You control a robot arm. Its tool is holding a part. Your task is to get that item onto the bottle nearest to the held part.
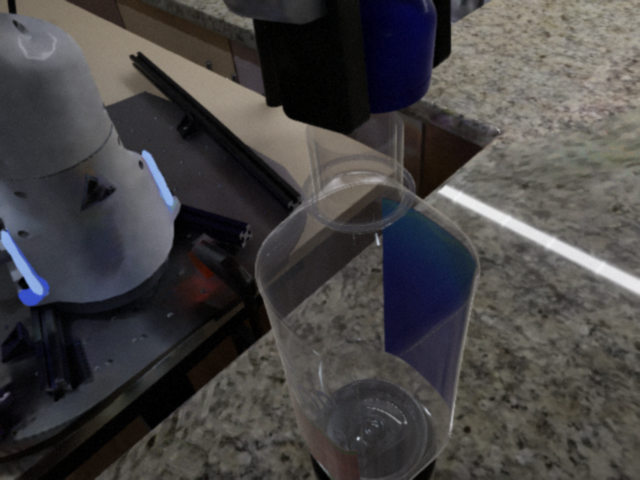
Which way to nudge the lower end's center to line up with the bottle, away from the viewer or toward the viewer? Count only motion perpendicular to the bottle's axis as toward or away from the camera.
Toward

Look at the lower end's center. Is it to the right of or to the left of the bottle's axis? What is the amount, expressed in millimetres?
Right, 4.0 mm

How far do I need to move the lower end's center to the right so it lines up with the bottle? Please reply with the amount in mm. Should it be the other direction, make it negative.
-4.0
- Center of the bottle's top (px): x=354, y=127
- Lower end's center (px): x=368, y=79
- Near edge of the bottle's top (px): x=355, y=158
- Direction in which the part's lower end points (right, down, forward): [0.03, 0.68, 0.73]
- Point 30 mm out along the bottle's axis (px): x=347, y=10

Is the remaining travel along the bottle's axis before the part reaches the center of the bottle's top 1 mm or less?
No
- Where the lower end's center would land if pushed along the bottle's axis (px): x=369, y=114
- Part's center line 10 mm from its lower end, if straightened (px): x=367, y=41
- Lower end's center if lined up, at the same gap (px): x=352, y=92
